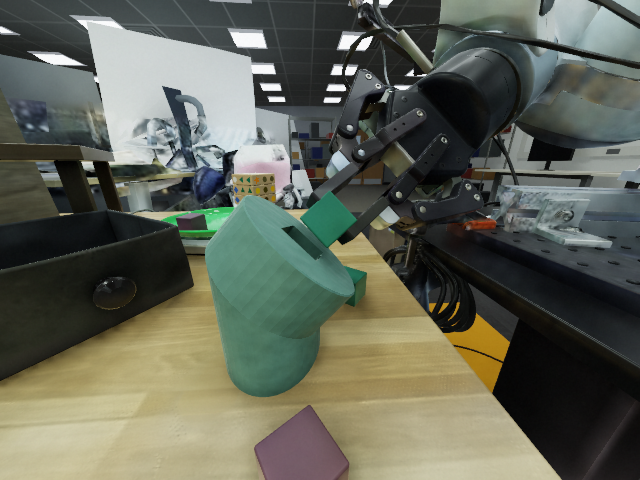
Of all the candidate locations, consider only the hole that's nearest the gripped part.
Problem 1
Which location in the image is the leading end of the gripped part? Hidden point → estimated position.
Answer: [313, 234]
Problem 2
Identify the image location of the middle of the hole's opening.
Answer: [304, 241]
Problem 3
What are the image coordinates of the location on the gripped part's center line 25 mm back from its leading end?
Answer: [341, 208]
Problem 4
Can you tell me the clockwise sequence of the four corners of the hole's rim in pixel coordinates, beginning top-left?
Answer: [280, 228], [293, 225], [323, 252], [316, 261]
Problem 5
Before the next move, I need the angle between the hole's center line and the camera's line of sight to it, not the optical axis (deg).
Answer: 76.0 deg
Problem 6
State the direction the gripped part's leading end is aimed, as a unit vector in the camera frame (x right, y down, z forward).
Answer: [-0.74, 0.67, -0.01]
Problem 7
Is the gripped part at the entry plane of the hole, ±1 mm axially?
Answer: no
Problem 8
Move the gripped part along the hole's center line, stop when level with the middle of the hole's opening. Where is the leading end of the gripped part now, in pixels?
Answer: [306, 242]
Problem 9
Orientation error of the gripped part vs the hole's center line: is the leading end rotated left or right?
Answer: left
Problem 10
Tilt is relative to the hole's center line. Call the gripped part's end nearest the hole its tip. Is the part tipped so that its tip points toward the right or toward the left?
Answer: Its tip points toward the left.
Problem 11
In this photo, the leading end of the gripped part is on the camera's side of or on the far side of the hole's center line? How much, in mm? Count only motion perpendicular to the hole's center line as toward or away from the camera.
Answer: Unclear from this view: somewhere between 1 mm to the far side and 13 mm to the far side. A closer look or another angle would help.
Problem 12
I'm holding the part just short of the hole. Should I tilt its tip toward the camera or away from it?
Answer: Away from the camera.
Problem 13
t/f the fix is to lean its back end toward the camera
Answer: true
